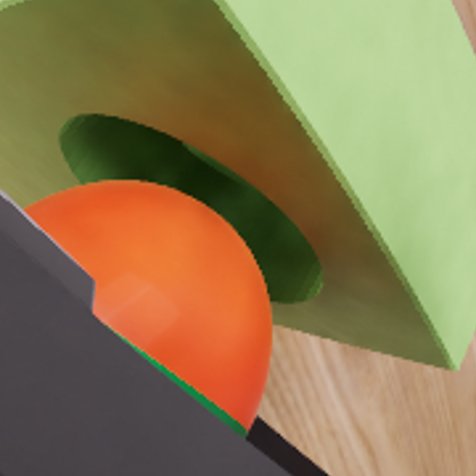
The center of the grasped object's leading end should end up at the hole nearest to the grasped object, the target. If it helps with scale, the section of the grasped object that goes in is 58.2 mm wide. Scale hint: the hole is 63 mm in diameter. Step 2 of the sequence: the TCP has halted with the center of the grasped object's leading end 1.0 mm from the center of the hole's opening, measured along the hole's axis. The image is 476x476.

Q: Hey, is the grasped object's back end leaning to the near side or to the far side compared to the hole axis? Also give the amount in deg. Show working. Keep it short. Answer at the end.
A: If it were straight, the grasped object would be seen about 69° from end-on
It's seen about 73° from end-on
Its back end leans 73 - 69 = 4° to the far side, so its leading end points to the near side
Answer: far side, 4°

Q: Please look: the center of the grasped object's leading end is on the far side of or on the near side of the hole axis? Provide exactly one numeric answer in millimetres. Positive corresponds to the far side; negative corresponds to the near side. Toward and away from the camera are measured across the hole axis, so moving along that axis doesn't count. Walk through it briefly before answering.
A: Leading end at x=204, y=213, hole at x=184, y=218
Gap along the axis ≈ 1.0 mm
Pushed straight in, it lands at x=207, y=208
Its miss has a component of 20.3 px to the near side
Scale that way ≈ 1.79 px/mm
Offset = 20.3 / 1.79 = 11.3 mm
Answer: -11.3

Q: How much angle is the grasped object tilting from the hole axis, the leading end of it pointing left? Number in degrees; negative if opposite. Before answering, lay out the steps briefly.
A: Leading end at x=204, y=213
20 mm back along its center line: x=142, y=299
If it were straight, that would be at x=147, y=300
The difference has a component of 4.4 px left
At about 5.51 px/mm, that's 4.4 / 5.51 = 0.8 mm
Its back end leans asin(0.8 / 20) = 2° that way, so its leading end points right
Answer: -2

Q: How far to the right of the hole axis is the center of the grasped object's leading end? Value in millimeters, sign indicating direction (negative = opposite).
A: +2.8
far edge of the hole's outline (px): x=162, y=254
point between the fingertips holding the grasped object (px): x=91, y=314
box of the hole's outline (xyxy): [58, 113, 321, 302]
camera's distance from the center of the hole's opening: 13.5 cm
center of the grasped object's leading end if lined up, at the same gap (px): x=181, y=222
